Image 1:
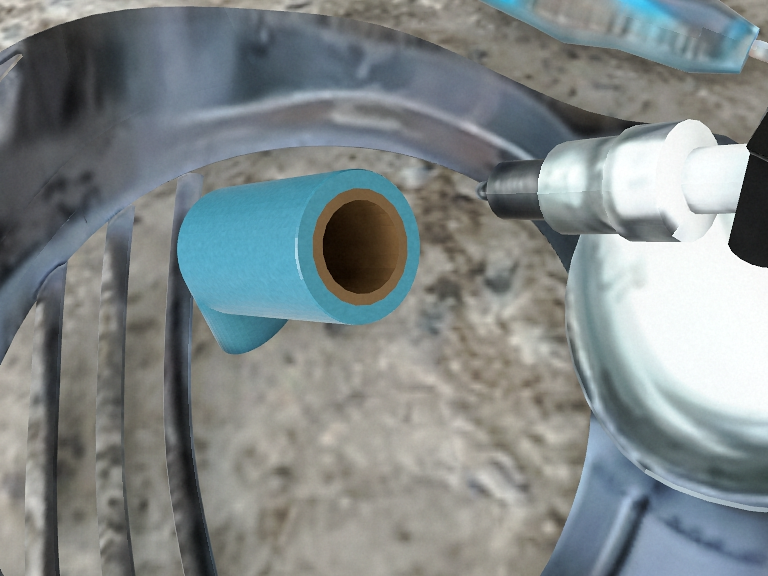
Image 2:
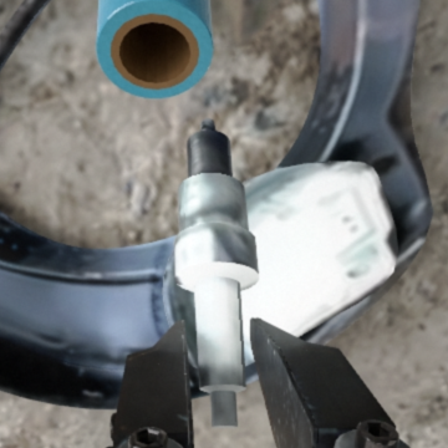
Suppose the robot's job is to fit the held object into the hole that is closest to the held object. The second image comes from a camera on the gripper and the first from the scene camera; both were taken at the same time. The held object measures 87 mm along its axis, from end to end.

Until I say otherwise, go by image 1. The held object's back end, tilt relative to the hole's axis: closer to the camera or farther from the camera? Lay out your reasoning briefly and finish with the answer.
If it were straight, the held object would be seen about 45° from end-on
It's seen about 47° from end-on
Its back end leans 47 - 45 = 2° farther from the camera, so its leading end points closer to the camera
Answer: Farther
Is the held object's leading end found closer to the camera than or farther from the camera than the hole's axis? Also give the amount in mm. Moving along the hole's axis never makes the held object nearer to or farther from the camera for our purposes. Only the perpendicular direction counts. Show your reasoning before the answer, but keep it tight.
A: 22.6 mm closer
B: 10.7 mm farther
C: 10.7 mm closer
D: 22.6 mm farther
Image 1: leading end at x=481, y=191, hole at x=362, y=247
Image 2: leading end at x=207, y=122, hole at x=154, y=54
Let g be the gap along the axis, d the offset away from image 1's camera, and s the offset downward in image 1
s ≈ -11.0 mm
In image 1 it looks 26.3 mm out along the axis: 0.61 g + 0.79 d + 0.03 s = 26.3
In image 2 it looks 15.2 mm across the axis (right is positive): 0.78 d - 0.62 s = 15.2
Solving: g = 29.7 mm, d = 10.7 mm
Answer: B
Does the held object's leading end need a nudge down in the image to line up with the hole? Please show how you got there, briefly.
Leading end at x=481, y=191, hole at x=362, y=247
Gap along the axis ≈ 30.0 mm
Pushed straight in, it lands at x=393, y=199
Its miss has a component of 45.5 px up in the image
Scale that way ≈ 4.14 px/mm
Offset = 45.5 / 4.14 = 11.0 mm
Answer: Yes
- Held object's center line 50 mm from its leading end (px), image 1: x=692, y=180
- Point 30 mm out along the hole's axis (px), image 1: x=448, y=244
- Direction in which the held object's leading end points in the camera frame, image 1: [-0.65, -0.05, 0.76]
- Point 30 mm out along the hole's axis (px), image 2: x=155, y=127
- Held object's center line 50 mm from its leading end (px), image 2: x=217, y=280
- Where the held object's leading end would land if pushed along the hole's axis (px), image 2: x=202, y=49
